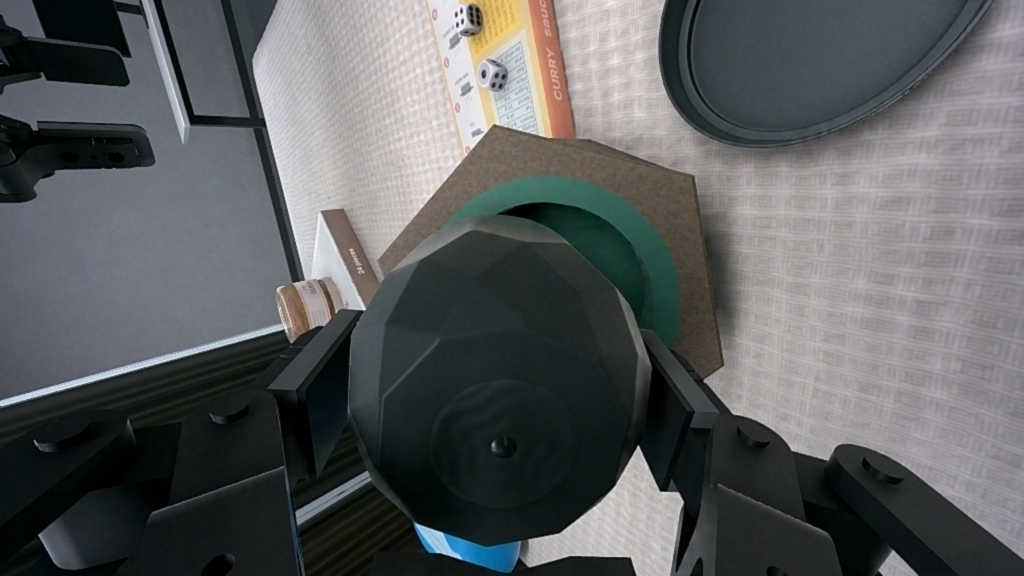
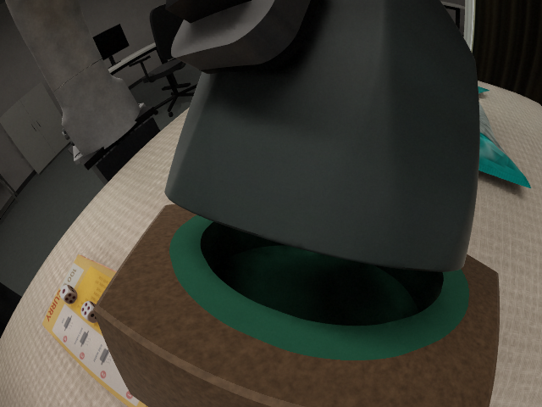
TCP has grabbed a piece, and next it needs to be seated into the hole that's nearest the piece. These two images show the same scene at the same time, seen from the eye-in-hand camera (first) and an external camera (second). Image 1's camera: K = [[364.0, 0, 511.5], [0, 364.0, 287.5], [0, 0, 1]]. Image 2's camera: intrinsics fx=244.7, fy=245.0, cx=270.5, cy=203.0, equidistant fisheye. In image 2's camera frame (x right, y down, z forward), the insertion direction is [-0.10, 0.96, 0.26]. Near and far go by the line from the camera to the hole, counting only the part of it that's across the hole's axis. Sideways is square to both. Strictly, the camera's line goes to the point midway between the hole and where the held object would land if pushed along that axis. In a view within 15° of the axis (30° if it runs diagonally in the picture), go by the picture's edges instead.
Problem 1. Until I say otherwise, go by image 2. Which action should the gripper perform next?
Tilt the piece's rear end 4.0° left and 12.9° closer to the camera, pivoting on its leading end. Shift the piece 4.0 mm right and 14.8 mm farther from the camera. Then guide it straight in.
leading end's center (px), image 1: (496, 321)
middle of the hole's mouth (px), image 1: (542, 310)
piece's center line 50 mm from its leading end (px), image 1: (501, 399)
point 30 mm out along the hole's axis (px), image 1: (533, 343)
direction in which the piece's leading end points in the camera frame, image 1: [-0.06, -0.25, 0.97]
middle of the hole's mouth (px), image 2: (326, 241)
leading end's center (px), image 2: (315, 221)
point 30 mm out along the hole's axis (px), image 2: (341, 148)
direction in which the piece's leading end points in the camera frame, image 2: [-0.22, 0.97, 0.06]
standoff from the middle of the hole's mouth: 11.0 mm
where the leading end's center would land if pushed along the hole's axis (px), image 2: (309, 259)
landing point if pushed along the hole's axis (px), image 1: (502, 312)

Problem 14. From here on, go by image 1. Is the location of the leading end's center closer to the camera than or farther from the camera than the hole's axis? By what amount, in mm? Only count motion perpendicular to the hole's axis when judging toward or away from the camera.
farther, 7.1 mm

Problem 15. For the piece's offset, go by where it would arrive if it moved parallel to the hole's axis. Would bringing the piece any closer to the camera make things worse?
No
